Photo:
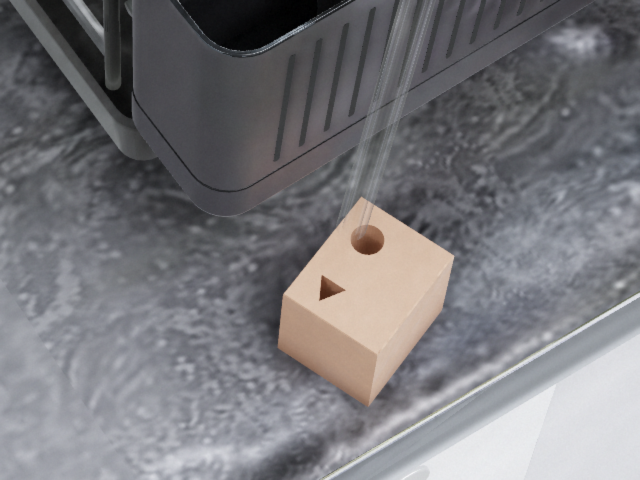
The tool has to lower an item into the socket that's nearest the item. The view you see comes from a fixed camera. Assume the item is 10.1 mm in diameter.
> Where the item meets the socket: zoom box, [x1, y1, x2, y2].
[300, 180, 410, 290]
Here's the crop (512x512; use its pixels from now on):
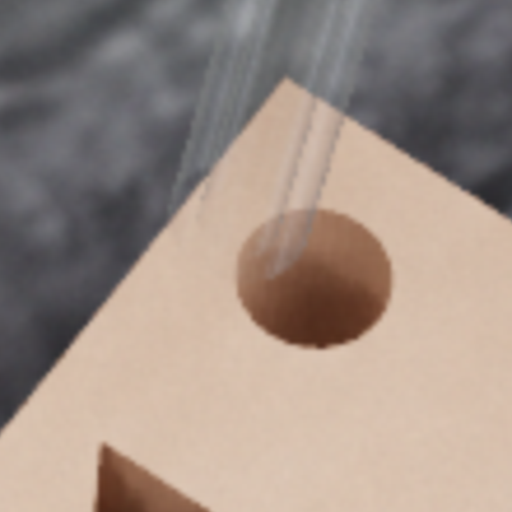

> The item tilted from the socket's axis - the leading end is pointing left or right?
left

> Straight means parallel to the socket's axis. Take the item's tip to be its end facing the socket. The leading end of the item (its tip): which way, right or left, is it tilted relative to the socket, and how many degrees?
Left, 4°

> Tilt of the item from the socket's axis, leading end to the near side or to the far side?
near side

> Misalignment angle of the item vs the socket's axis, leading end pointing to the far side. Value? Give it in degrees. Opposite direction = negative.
-6

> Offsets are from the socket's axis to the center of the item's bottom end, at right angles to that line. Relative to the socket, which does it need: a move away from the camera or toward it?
toward

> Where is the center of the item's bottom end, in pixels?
(238, 222)

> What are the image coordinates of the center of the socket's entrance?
(314, 278)

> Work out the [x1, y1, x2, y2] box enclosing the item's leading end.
[168, 164, 307, 281]

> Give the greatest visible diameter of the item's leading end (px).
142

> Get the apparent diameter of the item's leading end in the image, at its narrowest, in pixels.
116

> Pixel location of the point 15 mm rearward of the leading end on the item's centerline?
(272, 105)

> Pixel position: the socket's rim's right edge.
(392, 290)

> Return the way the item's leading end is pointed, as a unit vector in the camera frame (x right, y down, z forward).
[-0.15, 0.54, 0.83]

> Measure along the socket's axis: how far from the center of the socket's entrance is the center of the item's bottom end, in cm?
0.29 cm

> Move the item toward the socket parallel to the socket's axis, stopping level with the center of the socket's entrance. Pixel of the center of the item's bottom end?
(235, 241)

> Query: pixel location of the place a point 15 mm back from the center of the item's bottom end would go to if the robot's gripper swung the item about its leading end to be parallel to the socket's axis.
(252, 122)
